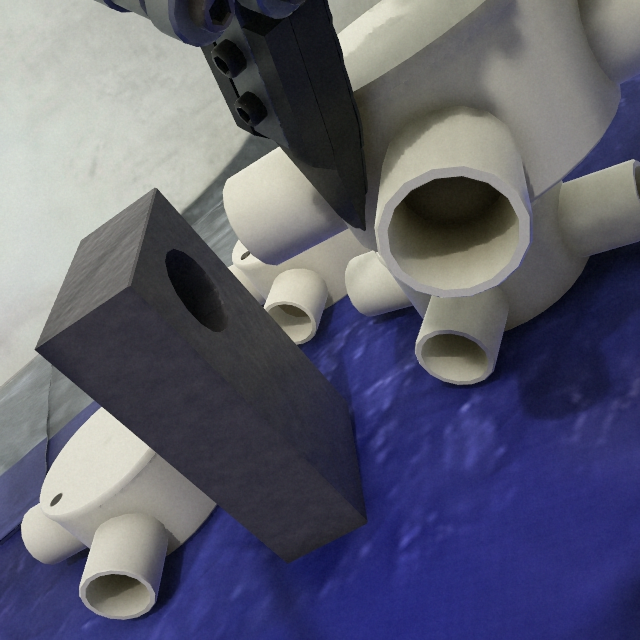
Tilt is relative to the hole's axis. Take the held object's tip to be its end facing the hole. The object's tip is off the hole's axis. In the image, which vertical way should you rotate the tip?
Down

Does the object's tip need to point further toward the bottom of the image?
Yes

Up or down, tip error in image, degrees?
Up 4°

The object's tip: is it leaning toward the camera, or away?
away

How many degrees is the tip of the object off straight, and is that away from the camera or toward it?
11°, away from the camera

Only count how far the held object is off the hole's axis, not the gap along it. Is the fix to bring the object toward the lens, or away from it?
Away from the lens, 1.5 mm.

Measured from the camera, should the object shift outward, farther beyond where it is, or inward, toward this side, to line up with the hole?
Outward

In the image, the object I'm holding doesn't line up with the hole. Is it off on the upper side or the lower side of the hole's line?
upper

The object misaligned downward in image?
No

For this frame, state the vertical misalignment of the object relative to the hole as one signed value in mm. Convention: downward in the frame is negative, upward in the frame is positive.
+6.7 mm
